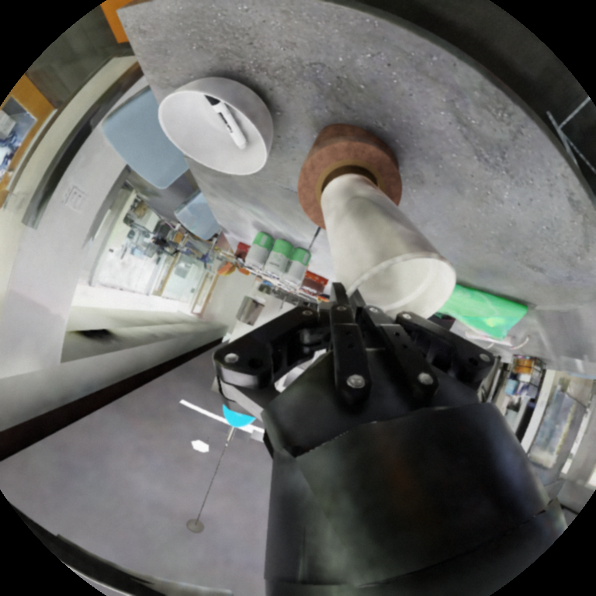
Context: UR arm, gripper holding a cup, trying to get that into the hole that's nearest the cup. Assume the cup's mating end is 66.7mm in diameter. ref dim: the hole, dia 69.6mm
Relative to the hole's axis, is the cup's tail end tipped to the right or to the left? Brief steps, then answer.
Leading end at [349, 199]
50 mm back along its center line: [362, 223]
If it were straight, that would be at [354, 221]
The difference has a component of 8.2 px to the right
At about 1.03 px/mm, that's 8.2 / 1.03 = 8.0 mm
Its tail end leans asin(8.0 / 50) = 9° that way, so its leading end points to the left
So: right

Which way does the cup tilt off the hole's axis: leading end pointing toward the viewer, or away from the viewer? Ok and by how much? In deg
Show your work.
Leading end at [349, 199]
50 mm back along its center line: [362, 223]
If it were straight, that would be at [354, 221]
The difference has a component of 4.3 px away from the viewer
At about 0.88 px/mm, that's 4.3 / 0.88 = 4.9 mm
Its tail end leans asin(4.9 / 50) = 6° that way, so its leading end points toward the viewer
So: 6 deg toward
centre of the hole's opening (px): [350, 192]
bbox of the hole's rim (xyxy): [321, 164, 379, 217]

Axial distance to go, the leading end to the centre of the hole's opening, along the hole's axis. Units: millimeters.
Hard to tell at this size: probably 5 to 35 mm. A closer look would help.
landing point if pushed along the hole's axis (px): [347, 192]
